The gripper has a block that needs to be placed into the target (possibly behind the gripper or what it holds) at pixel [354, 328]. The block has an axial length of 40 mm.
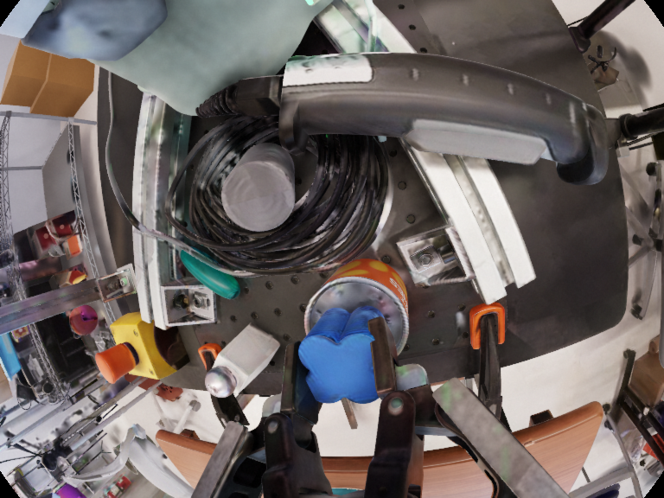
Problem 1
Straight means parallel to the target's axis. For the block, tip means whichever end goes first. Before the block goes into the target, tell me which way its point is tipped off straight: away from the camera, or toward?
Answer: Away
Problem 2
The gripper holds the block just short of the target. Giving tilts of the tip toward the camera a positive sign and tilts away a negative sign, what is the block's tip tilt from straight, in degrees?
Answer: -4.8°
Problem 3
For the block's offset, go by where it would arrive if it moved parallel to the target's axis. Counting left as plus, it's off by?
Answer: -1 mm
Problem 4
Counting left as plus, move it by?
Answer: 1 mm
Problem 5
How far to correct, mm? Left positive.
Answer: 1 mm
